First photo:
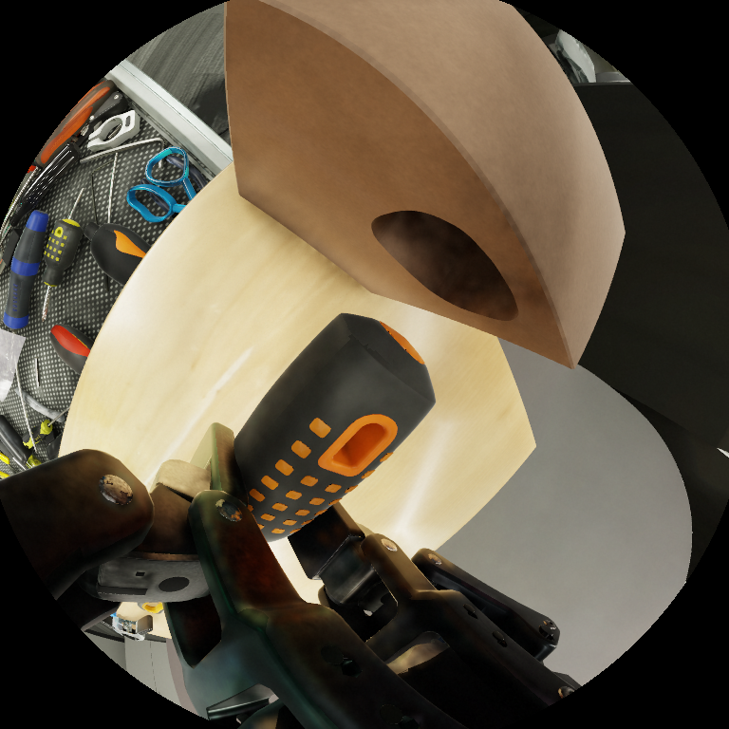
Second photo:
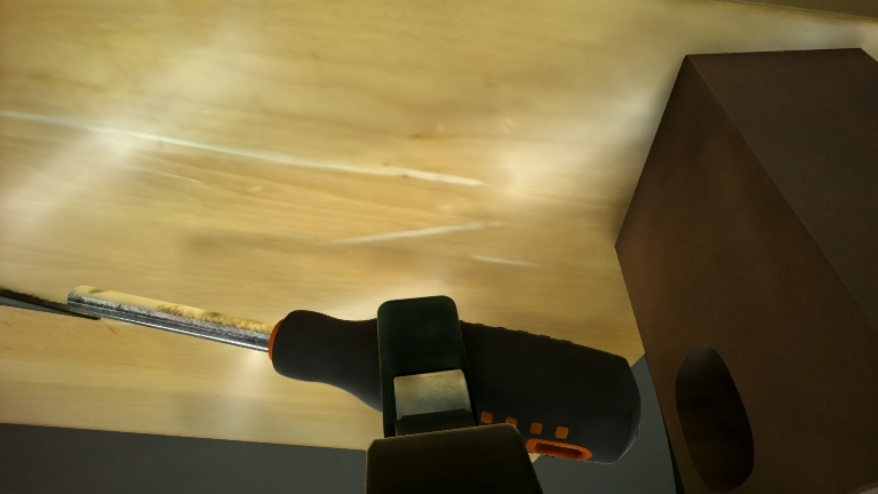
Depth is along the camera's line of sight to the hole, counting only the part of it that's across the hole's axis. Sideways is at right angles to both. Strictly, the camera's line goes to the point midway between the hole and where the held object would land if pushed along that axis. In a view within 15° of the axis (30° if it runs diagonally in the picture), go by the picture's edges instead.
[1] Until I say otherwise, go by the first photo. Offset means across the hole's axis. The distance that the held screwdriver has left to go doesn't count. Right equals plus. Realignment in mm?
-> -2.1 mm

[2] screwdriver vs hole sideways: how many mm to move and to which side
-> 2.1 mm, left

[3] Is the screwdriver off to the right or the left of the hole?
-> It's off to the right.

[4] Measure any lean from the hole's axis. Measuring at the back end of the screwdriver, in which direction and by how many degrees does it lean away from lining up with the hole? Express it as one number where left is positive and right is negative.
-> +7°

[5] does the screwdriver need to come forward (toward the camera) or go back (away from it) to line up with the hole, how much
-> forward, 3.6 mm

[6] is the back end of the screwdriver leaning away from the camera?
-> yes
